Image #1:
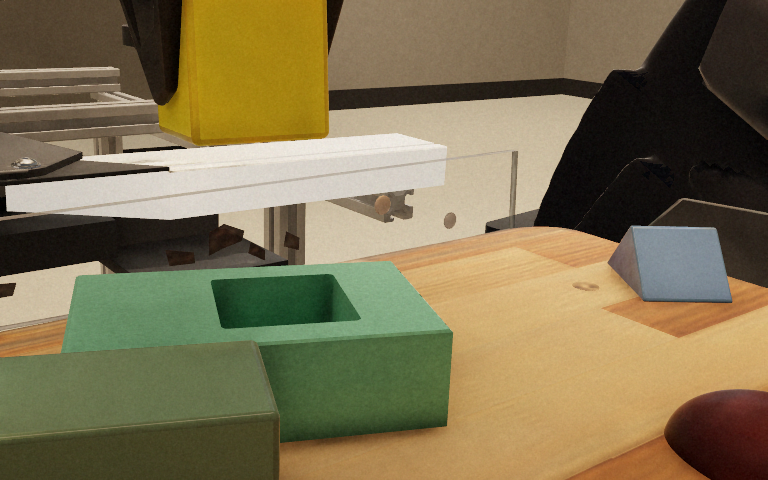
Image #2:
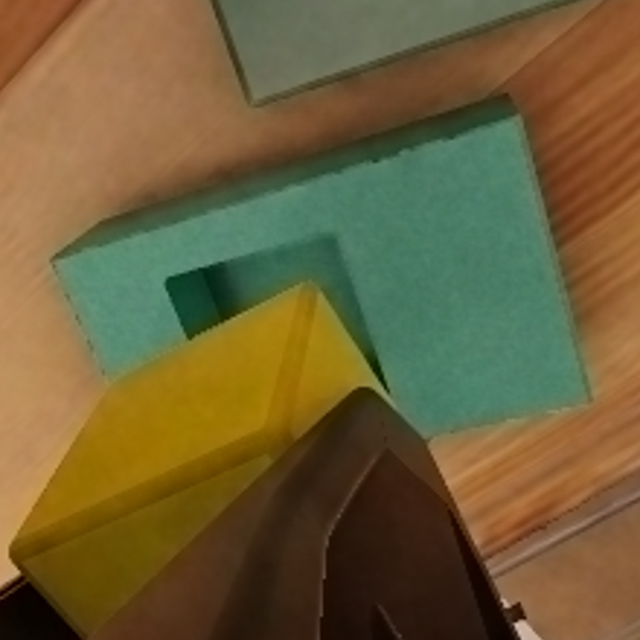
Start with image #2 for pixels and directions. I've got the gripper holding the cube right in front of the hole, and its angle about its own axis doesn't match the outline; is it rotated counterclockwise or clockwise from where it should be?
It's rotated 11.6° counterclockwise from where it should be.

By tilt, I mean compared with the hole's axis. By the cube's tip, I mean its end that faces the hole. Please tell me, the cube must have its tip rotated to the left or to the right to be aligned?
To the right.

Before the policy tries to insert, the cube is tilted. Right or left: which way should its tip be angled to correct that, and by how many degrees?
Right, 3.7 degrees

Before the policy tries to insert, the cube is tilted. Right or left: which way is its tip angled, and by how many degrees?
Left, 3.7 degrees

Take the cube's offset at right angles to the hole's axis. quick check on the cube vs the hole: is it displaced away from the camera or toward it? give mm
toward the camera, 10.2 mm

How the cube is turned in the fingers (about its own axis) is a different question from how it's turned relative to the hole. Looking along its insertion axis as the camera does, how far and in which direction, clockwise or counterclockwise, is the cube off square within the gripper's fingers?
It's 2.6° clockwise off square in the fingers.

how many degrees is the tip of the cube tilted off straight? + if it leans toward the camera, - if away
+2.1°

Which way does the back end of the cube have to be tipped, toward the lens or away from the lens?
Toward the lens

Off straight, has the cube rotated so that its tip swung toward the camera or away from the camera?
Toward the camera

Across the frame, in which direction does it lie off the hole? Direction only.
right

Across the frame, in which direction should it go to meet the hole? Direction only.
left
